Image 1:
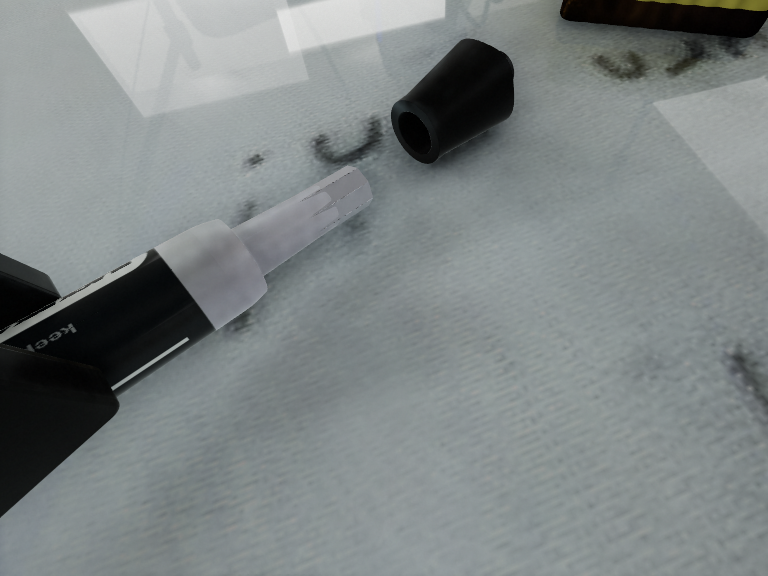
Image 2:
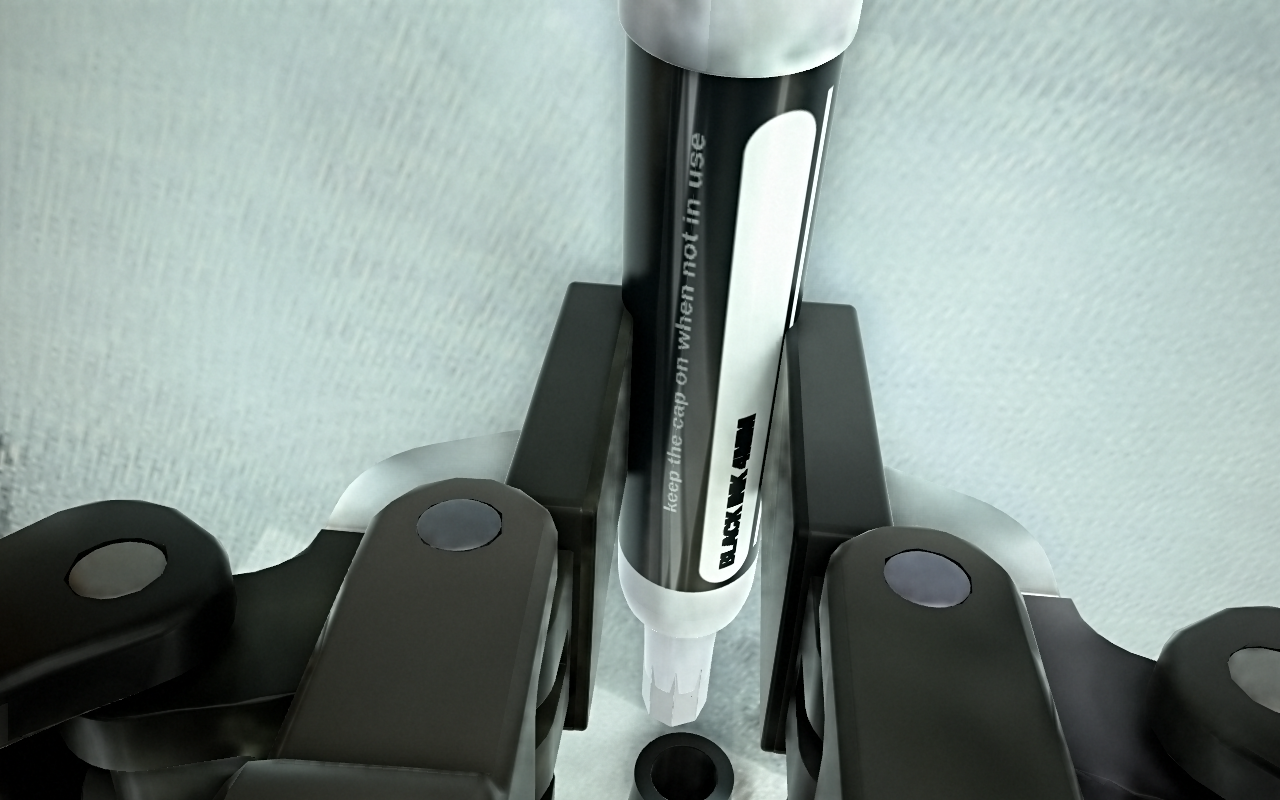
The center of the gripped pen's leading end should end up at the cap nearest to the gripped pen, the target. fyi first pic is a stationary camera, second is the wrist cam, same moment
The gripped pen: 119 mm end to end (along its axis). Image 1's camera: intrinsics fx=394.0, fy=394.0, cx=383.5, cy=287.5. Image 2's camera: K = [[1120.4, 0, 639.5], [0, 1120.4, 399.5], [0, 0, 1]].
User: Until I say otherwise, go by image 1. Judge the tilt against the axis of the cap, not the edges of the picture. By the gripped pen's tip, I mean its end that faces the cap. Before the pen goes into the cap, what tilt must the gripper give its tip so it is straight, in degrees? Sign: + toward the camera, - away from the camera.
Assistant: +7.5°
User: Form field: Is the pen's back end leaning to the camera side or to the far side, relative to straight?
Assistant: The back end leans 7.5° to the camera side.
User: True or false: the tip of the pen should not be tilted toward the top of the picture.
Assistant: False
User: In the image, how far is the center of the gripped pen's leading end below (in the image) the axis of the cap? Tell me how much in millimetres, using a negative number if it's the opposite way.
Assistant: 1.6
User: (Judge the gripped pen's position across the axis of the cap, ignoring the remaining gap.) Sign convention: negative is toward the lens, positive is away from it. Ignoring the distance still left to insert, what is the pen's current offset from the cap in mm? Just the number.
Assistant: -2.5
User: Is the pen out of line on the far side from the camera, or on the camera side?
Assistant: On the camera side, 2.5 mm.
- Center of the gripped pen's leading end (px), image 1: (358, 185)
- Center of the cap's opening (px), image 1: (414, 133)
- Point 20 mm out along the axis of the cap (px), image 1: (347, 184)
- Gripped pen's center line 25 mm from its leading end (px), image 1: (254, 249)
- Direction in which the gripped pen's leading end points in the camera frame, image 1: [0.72, -0.56, 0.40]
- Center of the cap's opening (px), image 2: (684, 774)
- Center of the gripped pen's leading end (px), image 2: (674, 697)
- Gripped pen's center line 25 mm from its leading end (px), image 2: (683, 597)
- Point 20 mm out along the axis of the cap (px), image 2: (694, 690)
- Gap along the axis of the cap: 19.2 mm
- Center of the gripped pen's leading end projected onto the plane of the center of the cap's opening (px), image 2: (665, 777)
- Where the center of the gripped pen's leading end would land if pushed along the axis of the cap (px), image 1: (423, 136)
